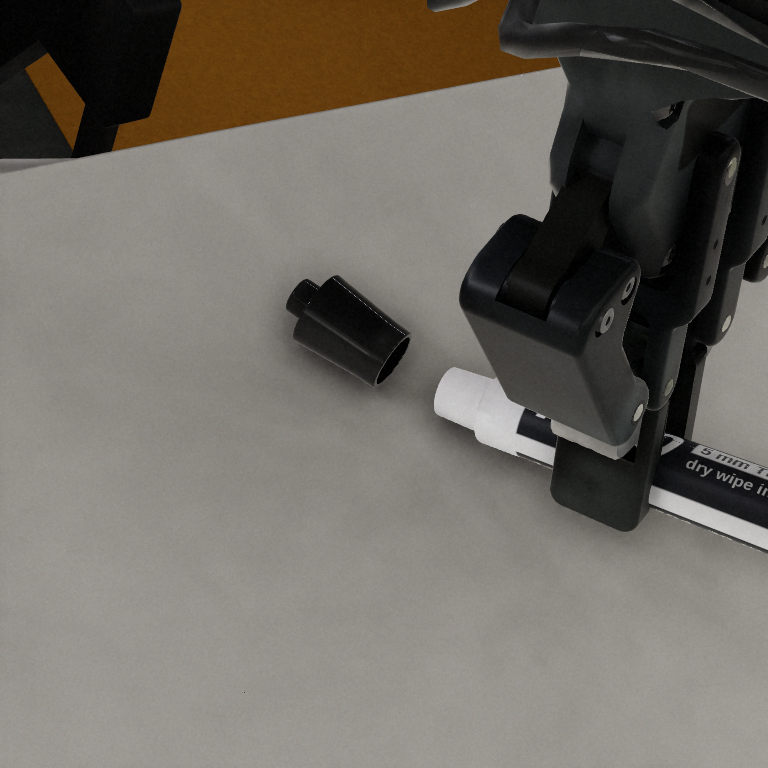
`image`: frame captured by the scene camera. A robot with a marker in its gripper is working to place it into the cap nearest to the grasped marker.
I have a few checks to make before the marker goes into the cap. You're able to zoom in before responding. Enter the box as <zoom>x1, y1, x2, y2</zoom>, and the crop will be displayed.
<zoom>290, 270, 590, 570</zoom>
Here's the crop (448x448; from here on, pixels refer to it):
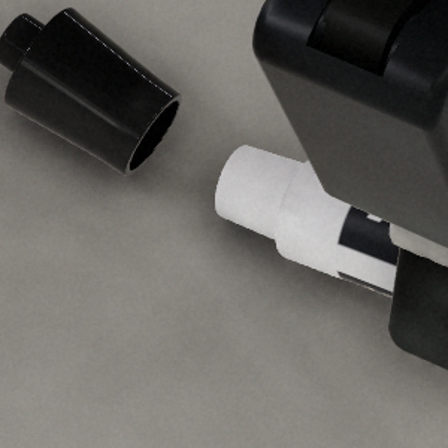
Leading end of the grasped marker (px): (234, 181)
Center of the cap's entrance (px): (154, 135)
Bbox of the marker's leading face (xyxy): [214, 144, 254, 217]
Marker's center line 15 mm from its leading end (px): (317, 211)
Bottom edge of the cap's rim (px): (130, 170)
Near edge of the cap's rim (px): (147, 130)
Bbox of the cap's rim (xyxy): [129, 100, 178, 170]
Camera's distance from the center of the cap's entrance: 57.2 cm
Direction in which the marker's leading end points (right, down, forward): [-0.85, -0.32, 0.42]
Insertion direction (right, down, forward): [-0.81, -0.56, 0.19]
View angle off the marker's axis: 66.4 deg

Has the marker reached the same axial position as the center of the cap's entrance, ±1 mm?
No
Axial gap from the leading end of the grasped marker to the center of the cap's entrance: 13.9 mm
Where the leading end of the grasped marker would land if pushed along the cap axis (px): (163, 132)

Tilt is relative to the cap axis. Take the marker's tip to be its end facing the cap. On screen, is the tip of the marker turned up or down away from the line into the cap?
down

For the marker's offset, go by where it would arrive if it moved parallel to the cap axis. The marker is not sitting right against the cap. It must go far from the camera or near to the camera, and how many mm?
Near to the camera, by 5.0 mm.

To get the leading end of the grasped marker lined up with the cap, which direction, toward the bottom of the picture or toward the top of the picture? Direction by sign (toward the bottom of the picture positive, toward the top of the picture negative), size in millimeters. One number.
1.3

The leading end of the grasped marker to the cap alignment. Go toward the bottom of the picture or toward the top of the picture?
Down

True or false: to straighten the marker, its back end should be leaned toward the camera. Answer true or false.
false

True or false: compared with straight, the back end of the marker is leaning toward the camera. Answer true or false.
true
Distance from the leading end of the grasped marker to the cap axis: 5.1 mm
